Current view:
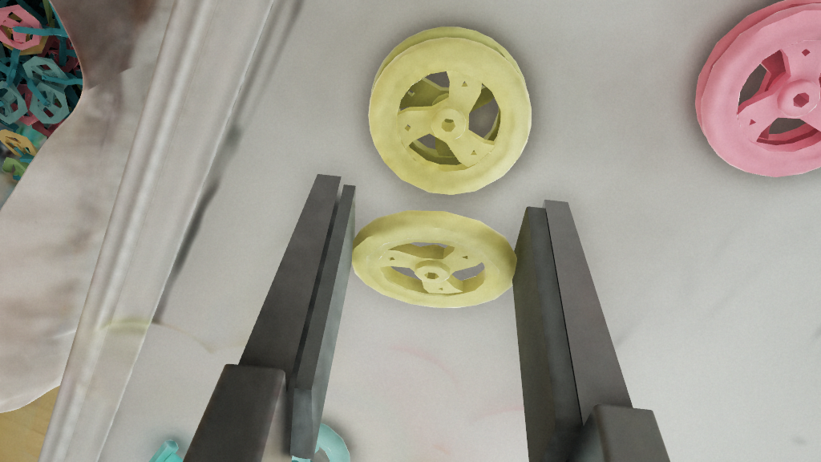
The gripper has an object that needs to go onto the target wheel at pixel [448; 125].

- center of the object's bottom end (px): [434, 252]
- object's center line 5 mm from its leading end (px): [431, 275]
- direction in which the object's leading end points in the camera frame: [0.12, -0.84, 0.53]
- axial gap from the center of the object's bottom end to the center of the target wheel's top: 12.4 mm
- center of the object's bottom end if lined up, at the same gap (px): [445, 151]
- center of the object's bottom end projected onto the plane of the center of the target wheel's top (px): [438, 219]
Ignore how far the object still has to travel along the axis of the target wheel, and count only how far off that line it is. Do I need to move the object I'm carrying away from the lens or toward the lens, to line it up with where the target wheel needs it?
I need to move it toward the lens.
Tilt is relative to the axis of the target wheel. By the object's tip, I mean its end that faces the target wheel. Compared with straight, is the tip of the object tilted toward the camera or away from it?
The tip is tilted 27° toward the camera.
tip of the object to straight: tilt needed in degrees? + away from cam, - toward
+27°
